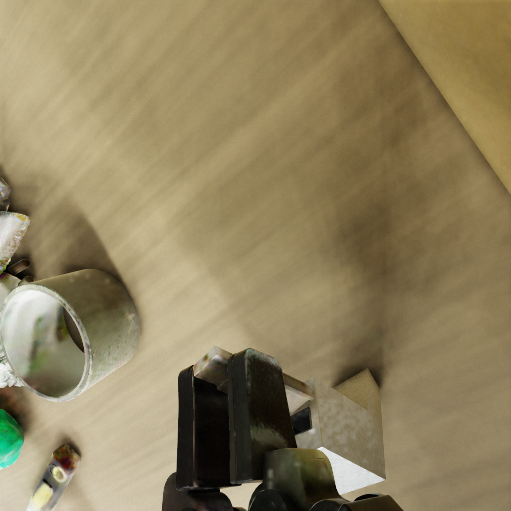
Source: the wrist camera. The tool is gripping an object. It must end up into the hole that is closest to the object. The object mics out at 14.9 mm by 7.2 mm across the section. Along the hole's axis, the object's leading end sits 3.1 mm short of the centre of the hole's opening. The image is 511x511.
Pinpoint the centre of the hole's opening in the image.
(295, 424)
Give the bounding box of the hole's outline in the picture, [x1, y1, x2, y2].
[281, 408, 310, 438]
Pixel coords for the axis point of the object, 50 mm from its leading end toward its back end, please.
(212, 363)
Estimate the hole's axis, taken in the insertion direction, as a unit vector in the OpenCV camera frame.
[0.74, 0.57, 0.37]
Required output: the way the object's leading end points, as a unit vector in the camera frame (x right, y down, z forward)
[0.67, 0.50, 0.55]
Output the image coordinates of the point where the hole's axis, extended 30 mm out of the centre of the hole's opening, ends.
(241, 396)
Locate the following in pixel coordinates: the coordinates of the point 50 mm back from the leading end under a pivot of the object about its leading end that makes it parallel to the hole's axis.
(206, 347)
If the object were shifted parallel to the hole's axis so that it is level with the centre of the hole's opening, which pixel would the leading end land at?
(303, 403)
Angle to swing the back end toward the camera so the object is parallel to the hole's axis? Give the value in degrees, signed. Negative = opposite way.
-10.5
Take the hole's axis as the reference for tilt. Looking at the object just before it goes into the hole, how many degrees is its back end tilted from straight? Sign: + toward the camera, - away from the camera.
+10.5°
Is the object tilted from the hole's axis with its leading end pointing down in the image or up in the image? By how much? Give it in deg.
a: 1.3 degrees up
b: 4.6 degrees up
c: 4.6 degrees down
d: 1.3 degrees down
b
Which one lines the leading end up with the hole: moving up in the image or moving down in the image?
down
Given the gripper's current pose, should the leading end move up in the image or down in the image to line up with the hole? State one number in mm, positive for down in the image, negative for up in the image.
+9.0
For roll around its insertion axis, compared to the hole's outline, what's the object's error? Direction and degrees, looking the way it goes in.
Counterclockwise 14.0°
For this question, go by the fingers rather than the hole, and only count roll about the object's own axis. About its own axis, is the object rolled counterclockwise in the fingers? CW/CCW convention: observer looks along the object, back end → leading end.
yes
